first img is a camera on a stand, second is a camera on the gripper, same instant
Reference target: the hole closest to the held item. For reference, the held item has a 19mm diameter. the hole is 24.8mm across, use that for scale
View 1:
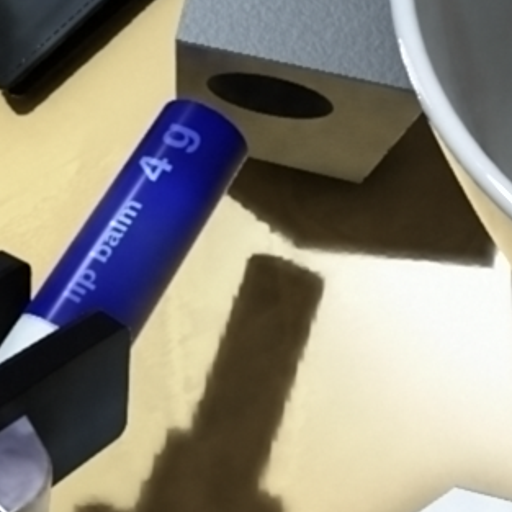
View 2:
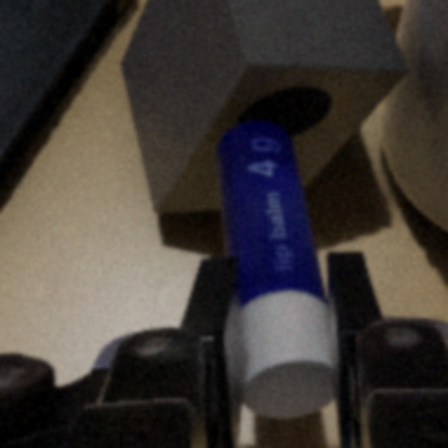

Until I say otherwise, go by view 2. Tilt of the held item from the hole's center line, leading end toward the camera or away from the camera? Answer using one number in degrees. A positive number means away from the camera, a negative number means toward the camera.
23
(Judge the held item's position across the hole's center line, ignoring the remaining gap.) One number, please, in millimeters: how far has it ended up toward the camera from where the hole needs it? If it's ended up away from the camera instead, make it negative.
+4.3 mm
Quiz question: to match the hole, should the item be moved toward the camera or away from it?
Away from it
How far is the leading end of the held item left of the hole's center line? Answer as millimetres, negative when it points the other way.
9.8
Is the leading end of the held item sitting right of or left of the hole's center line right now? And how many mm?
9.8 mm left
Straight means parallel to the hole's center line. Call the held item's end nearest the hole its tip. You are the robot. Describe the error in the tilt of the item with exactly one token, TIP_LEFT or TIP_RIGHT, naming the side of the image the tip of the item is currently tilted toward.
TIP_RIGHT
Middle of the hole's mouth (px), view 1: [268, 96]
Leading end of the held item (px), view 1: [205, 130]
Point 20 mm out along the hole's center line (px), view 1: [248, 193]
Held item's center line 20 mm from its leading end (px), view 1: [156, 207]
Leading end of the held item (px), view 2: [254, 150]
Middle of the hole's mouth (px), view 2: [284, 115]
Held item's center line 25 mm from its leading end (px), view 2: [266, 223]
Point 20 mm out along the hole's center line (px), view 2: [307, 183]
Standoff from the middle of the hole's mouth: 9.3 mm
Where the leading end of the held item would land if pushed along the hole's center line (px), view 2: [245, 119]
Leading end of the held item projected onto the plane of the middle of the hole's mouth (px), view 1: [215, 87]
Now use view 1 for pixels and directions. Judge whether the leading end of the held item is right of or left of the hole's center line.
Left
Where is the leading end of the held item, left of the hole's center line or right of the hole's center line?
Left
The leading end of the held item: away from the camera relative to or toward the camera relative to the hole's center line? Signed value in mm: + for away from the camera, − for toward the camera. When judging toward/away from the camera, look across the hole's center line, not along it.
1.8
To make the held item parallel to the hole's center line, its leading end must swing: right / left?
Left
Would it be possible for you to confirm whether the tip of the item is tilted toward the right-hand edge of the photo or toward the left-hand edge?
It is tilted toward the right-hand edge.
